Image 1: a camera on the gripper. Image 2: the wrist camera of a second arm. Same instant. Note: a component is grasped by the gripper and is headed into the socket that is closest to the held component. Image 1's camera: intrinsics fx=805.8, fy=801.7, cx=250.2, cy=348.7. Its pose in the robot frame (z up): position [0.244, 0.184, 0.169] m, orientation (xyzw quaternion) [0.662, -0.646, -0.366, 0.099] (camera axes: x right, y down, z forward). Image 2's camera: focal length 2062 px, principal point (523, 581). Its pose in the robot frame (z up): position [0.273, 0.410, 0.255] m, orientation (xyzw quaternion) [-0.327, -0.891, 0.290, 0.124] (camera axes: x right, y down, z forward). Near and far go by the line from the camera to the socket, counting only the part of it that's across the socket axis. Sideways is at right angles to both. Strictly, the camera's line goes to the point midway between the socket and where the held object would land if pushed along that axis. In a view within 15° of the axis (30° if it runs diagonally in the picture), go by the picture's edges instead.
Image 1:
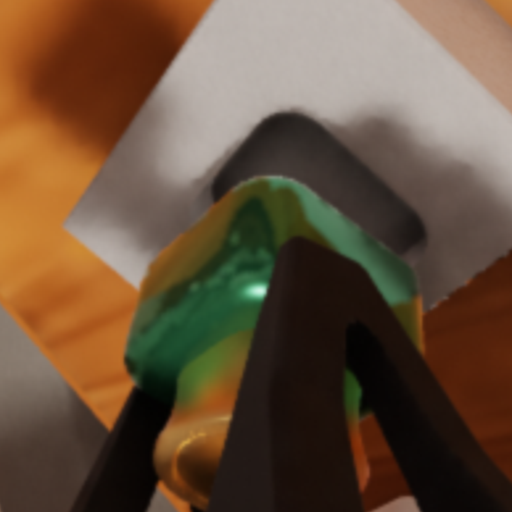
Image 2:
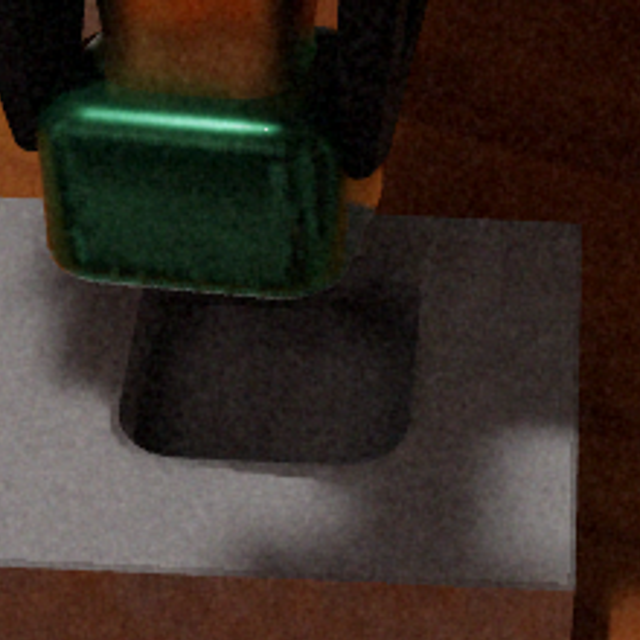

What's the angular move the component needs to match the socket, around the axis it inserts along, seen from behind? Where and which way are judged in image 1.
6 degrees counterclockwise
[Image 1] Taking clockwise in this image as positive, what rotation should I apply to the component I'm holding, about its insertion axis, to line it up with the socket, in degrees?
-6°
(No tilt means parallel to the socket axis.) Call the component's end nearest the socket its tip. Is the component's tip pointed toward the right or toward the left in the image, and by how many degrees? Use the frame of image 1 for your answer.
Toward the left, 18°
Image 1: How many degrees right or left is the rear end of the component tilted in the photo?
18° right.
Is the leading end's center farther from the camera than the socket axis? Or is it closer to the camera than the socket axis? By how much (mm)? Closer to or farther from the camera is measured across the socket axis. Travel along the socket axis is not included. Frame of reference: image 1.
5.5 mm closer
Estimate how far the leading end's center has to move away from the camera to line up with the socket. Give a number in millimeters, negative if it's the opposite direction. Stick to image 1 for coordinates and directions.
5.5
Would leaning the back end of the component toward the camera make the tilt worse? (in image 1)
No
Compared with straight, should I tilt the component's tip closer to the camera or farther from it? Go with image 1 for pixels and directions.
Farther from the camera.
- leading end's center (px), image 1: (279, 278)
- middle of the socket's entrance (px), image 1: (301, 231)
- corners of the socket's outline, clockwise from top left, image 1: (285, 91), (447, 240), (315, 344), (174, 223)
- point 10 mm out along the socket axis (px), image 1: (285, 256)
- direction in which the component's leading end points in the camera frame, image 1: [0.10, -0.78, 0.62]
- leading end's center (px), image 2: (221, 233)
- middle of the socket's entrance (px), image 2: (273, 352)
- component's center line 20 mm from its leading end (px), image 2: (214, 92)
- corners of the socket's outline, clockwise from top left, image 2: (150, 245), (424, 258), (406, 468), (109, 454)
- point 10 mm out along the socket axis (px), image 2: (268, 303)
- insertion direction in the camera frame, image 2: [-0.03, 0.60, 0.80]
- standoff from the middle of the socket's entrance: 23.4 mm
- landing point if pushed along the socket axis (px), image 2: (234, 350)
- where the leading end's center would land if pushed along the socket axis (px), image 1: (318, 215)
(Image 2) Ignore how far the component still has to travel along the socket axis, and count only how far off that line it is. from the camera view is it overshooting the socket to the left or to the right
to the left
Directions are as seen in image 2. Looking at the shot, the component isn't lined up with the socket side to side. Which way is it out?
Left
